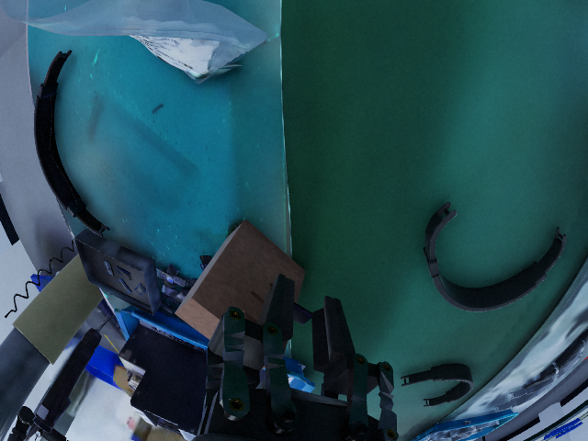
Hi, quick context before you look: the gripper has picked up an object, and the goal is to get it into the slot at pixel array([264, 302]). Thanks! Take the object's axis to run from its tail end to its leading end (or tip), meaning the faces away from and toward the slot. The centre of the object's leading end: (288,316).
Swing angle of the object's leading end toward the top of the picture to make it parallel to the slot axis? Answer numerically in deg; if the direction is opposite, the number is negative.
9
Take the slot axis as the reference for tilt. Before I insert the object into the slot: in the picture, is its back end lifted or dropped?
Lifted
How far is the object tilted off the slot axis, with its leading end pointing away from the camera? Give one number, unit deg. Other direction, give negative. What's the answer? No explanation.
0
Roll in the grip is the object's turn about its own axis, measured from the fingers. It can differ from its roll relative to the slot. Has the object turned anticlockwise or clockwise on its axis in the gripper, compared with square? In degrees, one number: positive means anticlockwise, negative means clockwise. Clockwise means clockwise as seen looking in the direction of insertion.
-3
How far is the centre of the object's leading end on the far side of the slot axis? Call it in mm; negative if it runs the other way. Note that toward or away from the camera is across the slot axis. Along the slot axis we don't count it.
-5.9
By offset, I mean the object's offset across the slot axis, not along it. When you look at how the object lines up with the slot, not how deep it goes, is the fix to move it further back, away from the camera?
Yes
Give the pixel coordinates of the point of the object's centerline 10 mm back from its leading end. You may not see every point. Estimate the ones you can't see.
(295,310)
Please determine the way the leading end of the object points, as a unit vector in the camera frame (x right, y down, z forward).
[-0.59, 0.68, 0.43]
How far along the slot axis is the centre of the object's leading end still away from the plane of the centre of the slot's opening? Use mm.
19.7 mm
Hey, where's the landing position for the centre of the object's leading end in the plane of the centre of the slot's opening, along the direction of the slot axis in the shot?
(272,325)
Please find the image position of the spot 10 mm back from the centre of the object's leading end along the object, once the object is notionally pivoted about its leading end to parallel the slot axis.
(296,311)
